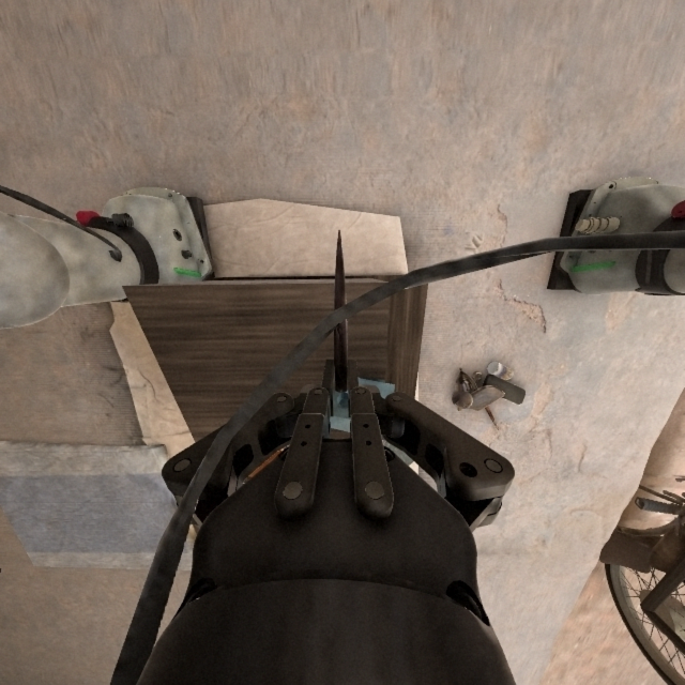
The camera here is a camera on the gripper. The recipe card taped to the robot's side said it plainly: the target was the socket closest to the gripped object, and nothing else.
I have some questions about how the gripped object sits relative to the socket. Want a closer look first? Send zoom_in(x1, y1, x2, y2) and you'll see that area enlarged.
zoom_in(260, 280, 400, 420)
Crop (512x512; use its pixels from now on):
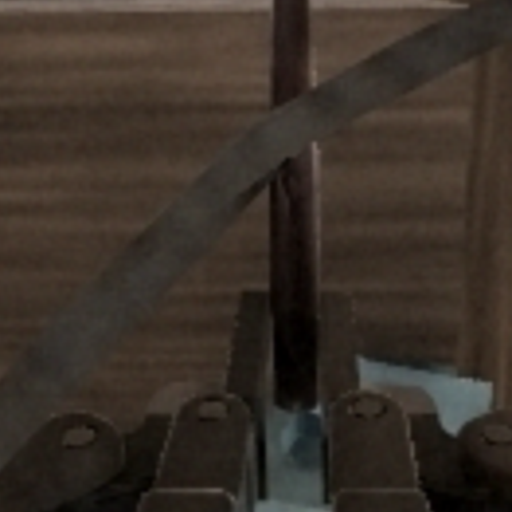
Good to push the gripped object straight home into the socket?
Not yet. Tilt the gripped object's rear end 19° to the near side, pivoting on its leading end. Move the gripped object 4 mm right and 5 mm to the far side. Then slide it straight in.
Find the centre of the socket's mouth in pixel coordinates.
(314, 439)
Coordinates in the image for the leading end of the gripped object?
(296, 396)
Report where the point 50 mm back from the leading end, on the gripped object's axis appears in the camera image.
(294, 171)
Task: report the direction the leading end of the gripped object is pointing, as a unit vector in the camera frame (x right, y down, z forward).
[0.01, 0.88, 0.47]
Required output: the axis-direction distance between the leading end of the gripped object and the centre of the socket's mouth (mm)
27 mm
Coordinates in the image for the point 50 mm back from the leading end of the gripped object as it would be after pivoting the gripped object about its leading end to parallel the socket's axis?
(291, 228)
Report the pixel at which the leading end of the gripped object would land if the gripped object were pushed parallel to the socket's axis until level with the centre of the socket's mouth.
(298, 459)
